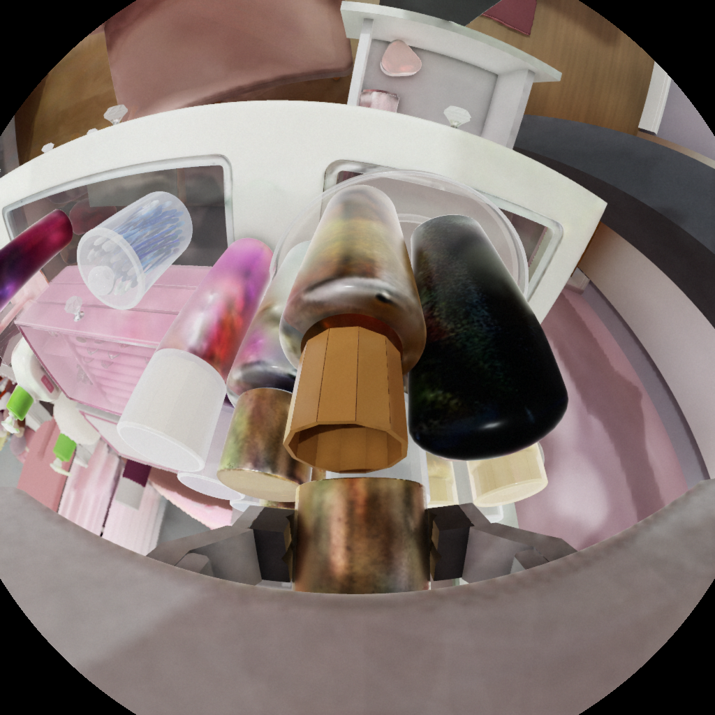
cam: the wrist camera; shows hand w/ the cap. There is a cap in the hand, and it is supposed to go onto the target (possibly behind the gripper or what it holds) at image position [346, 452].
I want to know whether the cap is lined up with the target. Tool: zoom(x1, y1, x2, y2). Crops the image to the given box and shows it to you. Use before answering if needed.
zoom(230, 340, 550, 660)
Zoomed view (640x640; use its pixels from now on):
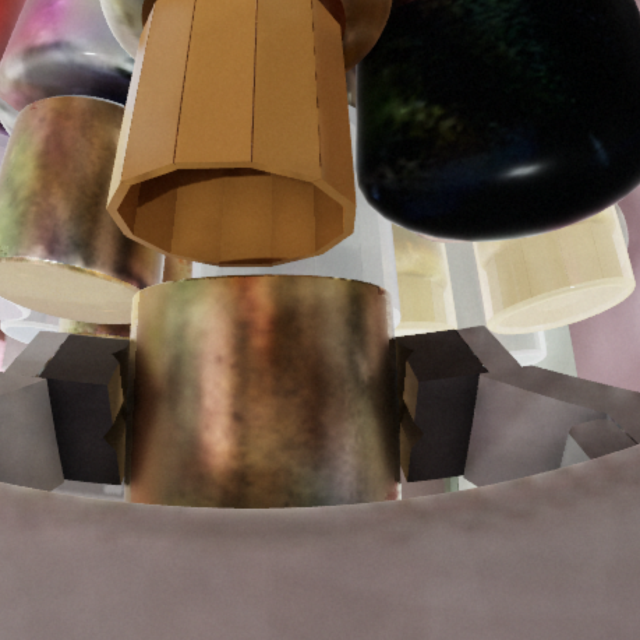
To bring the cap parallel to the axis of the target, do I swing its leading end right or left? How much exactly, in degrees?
Right, 1°
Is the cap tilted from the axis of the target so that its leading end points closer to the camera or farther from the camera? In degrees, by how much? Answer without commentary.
Closer, 5°
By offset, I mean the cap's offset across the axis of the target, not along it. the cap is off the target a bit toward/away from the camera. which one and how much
away, 16.2 mm
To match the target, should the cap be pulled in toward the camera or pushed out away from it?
Pulled in
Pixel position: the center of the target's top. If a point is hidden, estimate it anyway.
[232, 225]
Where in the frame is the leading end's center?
[262, 305]
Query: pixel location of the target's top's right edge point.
[357, 226]
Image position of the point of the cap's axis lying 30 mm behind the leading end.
[263, 494]
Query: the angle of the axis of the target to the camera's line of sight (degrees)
65°
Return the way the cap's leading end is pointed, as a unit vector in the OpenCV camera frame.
[0.00, -0.78, 0.62]
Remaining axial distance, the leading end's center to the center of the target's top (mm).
6.6 mm
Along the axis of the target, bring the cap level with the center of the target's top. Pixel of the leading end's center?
[263, 267]
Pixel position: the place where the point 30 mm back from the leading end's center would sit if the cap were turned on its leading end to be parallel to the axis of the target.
[259, 496]
